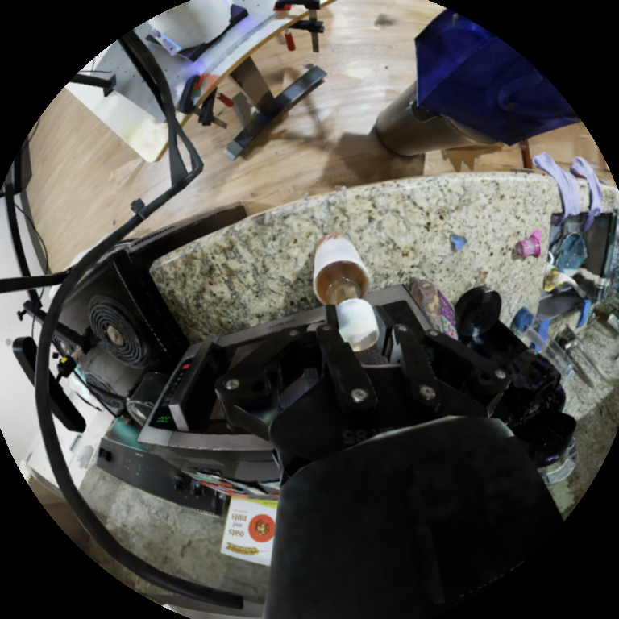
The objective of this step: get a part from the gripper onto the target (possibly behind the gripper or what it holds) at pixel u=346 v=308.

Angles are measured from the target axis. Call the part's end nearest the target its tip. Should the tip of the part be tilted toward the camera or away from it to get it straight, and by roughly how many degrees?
Away from the camera, 8°

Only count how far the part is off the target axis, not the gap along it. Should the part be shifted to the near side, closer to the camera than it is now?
No

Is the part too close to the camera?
Yes.

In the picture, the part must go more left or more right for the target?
More left

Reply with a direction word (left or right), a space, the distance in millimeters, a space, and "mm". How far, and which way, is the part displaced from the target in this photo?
right 4 mm
